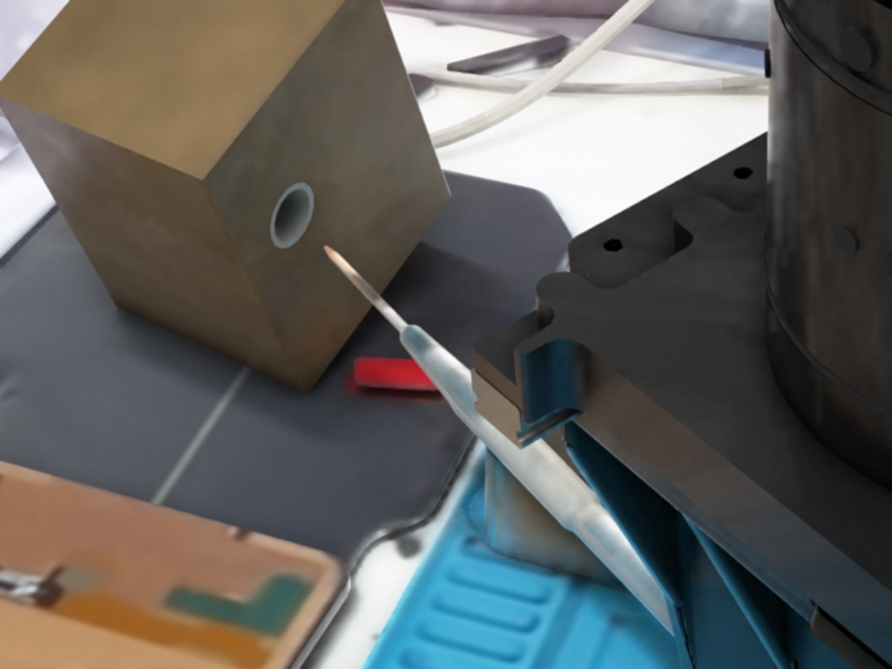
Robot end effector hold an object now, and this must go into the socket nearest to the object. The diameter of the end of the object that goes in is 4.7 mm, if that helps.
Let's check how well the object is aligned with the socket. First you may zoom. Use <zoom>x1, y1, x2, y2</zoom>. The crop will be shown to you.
<zoom>260, 110, 500, 350</zoom>
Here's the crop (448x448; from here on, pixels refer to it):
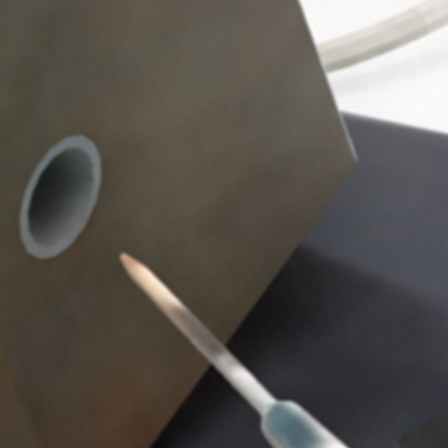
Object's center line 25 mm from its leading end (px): (281, 419)
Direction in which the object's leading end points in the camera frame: [-0.59, -0.60, 0.54]
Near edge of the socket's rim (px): (34, 185)
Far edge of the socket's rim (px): (86, 208)
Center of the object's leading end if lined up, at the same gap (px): (95, 211)
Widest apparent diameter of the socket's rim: 106 px
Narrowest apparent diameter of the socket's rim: 56 px
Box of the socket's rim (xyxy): [28, 147, 93, 247]
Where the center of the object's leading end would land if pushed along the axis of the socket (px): (87, 241)
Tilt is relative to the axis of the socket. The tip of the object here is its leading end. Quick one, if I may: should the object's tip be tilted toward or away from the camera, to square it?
Toward
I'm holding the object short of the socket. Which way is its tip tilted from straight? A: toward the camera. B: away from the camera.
B
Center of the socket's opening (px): (60, 197)
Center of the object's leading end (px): (121, 255)
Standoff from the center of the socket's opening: 4.0 mm
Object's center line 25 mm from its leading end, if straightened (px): (344, 349)
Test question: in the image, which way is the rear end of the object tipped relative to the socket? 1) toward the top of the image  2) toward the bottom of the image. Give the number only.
2
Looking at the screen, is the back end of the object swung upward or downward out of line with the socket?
downward
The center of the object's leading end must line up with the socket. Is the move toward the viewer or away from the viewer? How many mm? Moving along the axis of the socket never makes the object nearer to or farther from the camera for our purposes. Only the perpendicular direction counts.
Toward, 7.2 mm
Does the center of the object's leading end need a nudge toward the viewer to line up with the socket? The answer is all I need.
Yes
